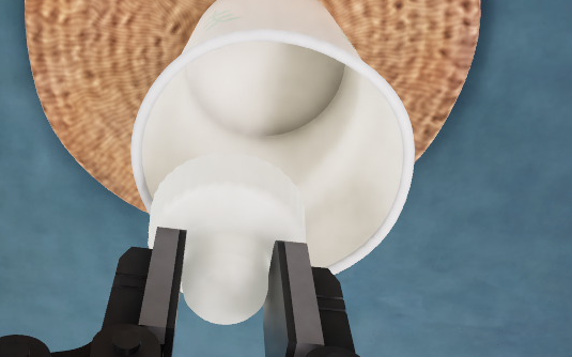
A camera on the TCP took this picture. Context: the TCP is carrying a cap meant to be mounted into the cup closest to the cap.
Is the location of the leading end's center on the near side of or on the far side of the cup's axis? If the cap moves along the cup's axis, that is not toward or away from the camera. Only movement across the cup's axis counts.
Far side

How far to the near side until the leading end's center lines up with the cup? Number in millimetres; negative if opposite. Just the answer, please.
+8

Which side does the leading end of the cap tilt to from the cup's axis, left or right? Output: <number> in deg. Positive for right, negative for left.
+1

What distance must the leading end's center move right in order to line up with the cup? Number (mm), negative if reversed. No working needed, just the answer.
+11

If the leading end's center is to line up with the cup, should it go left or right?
Right

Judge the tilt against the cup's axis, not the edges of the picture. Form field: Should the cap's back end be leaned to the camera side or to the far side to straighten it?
The back end should be leaned 7° to the camera side.

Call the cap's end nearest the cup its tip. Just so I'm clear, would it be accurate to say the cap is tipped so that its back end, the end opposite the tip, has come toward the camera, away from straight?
No

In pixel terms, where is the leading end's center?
[227, 215]

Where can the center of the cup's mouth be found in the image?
[269, 171]

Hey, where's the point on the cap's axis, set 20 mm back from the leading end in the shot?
[225, 268]

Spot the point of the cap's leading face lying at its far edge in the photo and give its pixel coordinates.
[230, 273]

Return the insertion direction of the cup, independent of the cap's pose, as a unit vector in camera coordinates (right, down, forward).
[0.05, -0.51, 0.86]

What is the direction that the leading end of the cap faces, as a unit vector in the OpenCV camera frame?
[0.06, -0.60, 0.80]

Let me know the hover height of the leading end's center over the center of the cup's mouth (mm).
9

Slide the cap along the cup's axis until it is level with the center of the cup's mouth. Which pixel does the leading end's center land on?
[227, 198]
